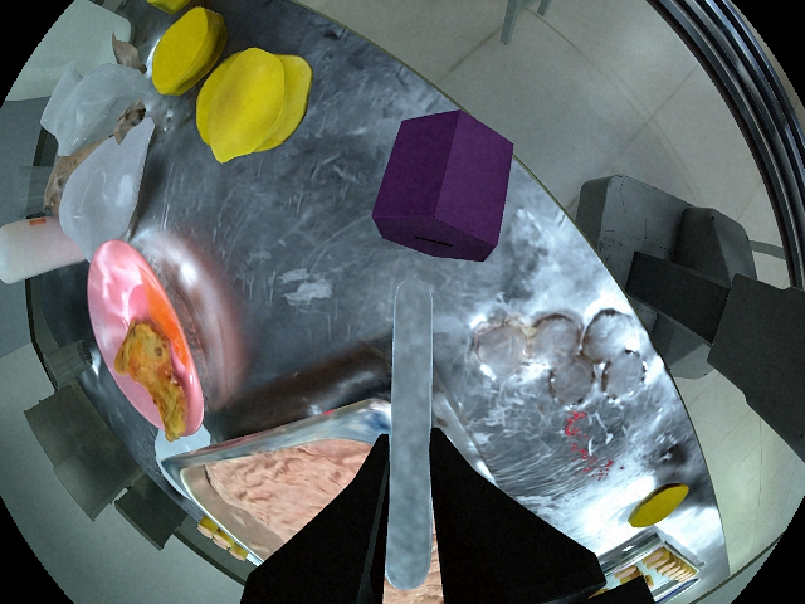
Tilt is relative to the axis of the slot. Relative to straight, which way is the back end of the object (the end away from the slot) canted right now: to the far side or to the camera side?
Camera side

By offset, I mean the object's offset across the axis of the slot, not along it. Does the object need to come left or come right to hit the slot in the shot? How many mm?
Right, 4.1 mm

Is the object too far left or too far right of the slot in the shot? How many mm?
Left, 4.1 mm

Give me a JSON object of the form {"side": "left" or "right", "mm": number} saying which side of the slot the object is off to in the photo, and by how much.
{"side": "left", "mm": 4.1}

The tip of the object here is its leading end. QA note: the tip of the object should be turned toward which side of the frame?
Right
